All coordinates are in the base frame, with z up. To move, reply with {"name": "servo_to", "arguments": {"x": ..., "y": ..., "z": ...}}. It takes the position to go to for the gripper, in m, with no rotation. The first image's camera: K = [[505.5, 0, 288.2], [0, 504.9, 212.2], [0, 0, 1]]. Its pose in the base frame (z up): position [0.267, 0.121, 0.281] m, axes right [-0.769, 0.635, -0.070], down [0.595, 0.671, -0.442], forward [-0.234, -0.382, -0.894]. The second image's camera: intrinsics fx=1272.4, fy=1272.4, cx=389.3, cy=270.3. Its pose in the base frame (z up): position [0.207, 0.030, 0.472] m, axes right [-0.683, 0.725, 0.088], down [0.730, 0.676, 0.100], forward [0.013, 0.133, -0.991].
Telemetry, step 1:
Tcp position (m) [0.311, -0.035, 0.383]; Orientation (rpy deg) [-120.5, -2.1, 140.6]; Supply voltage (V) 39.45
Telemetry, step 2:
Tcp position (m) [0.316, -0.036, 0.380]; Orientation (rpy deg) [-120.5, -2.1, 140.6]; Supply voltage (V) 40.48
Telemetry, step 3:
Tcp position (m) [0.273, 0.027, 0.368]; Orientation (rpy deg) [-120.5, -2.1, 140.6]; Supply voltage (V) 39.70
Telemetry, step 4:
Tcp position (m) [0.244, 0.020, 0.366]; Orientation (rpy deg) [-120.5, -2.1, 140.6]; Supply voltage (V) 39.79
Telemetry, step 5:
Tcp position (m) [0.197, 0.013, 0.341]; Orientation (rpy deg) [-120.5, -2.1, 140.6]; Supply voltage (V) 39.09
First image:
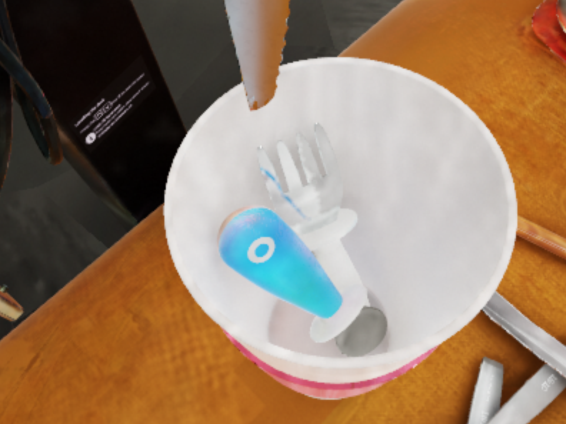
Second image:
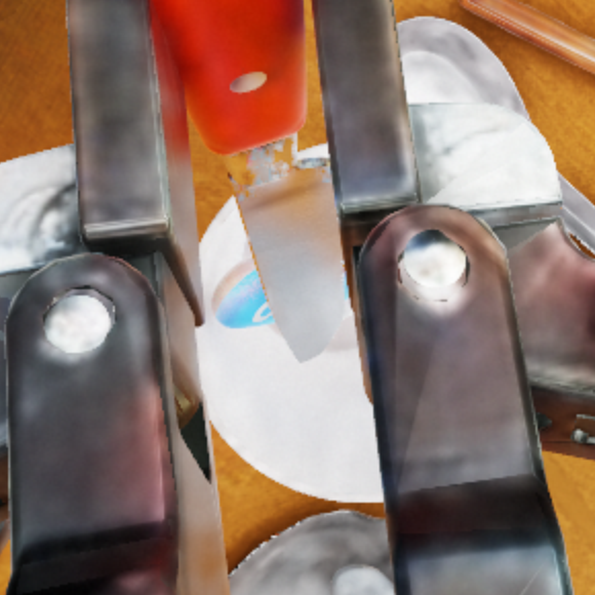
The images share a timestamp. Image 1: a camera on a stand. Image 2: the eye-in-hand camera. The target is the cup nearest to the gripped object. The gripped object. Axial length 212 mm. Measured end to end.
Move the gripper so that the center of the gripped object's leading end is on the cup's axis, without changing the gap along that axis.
{"name": "servo_to", "arguments": {"x": 0.185, "y": 0.022, "z": 0.341}}
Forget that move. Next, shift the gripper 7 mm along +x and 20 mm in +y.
{"name": "servo_to", "arguments": {"x": 0.204, "y": 0.033, "z": 0.341}}
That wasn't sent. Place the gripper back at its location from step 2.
{"name": "servo_to", "arguments": {"x": 0.316, "y": -0.036, "z": 0.380}}
